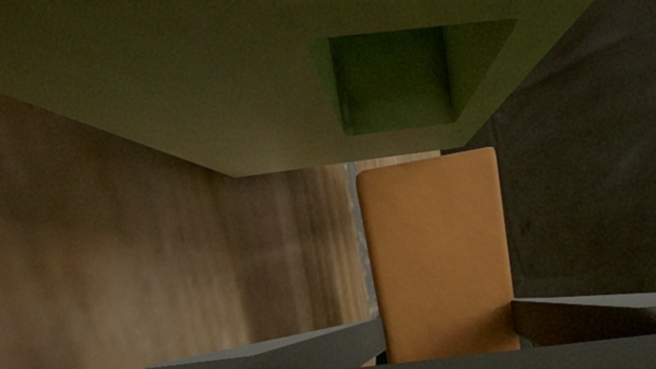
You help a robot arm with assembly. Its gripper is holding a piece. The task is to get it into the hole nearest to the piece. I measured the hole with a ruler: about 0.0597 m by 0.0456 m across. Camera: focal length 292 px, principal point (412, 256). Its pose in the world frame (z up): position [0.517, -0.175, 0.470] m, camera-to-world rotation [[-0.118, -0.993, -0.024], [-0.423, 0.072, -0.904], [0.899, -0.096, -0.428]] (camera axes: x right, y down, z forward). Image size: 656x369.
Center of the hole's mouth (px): (405, 95)
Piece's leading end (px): (426, 171)
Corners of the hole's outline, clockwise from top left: (303, 39), (520, 17), (455, 122), (345, 136)
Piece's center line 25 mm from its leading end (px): (436, 239)
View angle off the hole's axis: 66.7 degrees
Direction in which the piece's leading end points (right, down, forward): [-0.16, -0.98, -0.12]
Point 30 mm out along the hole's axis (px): (420, 193)
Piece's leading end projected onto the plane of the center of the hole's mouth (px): (417, 113)
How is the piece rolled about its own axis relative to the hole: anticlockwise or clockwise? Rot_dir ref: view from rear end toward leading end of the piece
Anticlockwise
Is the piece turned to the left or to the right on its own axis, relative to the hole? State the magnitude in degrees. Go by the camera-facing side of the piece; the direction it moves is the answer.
10.4 degrees left
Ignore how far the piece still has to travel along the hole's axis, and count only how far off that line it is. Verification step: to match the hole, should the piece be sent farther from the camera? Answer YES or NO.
NO
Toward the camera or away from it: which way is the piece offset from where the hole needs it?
Away
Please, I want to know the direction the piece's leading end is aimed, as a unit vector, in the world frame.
[0.99, 0.10, 0.00]
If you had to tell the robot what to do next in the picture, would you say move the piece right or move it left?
I'd say move it left.
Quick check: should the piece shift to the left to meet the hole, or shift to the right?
It should shift to the left.
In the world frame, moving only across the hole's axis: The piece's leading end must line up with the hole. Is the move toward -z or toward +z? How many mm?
3 mm +z
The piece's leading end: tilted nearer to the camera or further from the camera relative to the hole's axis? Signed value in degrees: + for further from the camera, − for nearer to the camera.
-1.3
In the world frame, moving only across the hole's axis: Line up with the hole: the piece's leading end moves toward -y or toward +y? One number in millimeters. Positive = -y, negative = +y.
-16
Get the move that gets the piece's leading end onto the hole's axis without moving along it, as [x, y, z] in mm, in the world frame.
[-1.2, 15.7, 2.8]
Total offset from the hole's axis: 16 mm
